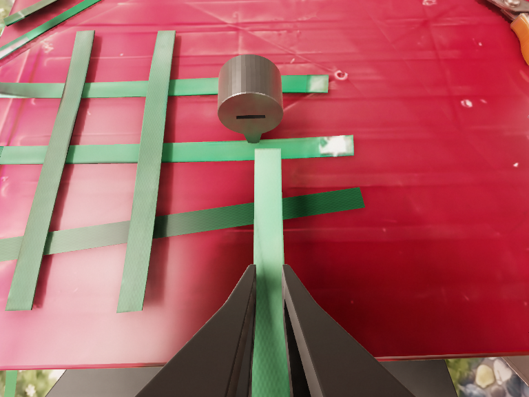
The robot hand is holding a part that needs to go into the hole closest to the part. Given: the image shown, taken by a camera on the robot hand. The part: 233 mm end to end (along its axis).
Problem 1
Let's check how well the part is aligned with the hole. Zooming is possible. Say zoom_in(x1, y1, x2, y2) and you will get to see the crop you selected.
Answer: zoom_in(180, 70, 340, 230)
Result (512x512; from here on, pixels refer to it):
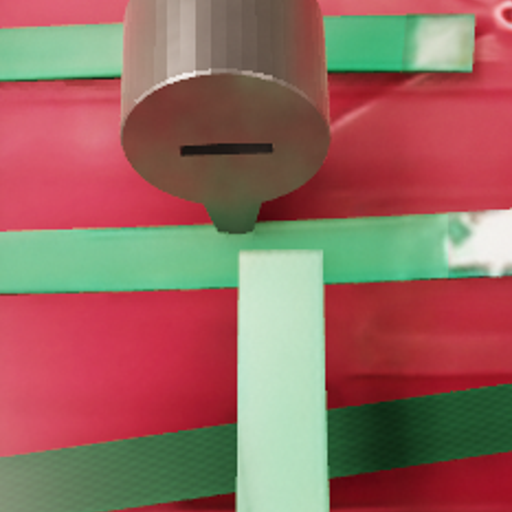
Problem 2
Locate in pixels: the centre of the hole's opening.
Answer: [226, 148]
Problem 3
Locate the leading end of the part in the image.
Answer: [280, 251]
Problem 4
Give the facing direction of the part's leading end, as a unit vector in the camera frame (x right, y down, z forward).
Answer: [0.00, -0.93, 0.36]
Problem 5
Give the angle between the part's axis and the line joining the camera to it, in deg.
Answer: 56
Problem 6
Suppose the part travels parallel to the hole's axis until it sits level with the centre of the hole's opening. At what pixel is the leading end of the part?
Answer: [277, 153]
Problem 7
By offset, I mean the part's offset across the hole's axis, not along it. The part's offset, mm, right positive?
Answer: 10.0 mm
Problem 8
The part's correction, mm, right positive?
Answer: -10.0 mm
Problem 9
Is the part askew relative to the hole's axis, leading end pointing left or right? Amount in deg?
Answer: 1 degree right
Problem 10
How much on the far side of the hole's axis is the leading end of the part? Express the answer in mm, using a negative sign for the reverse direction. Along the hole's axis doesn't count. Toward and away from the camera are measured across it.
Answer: 1.6
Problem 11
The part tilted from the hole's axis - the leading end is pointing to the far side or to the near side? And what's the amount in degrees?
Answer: 5 degrees to the far side
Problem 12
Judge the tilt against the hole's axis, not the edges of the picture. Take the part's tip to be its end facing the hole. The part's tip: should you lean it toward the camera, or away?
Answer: toward
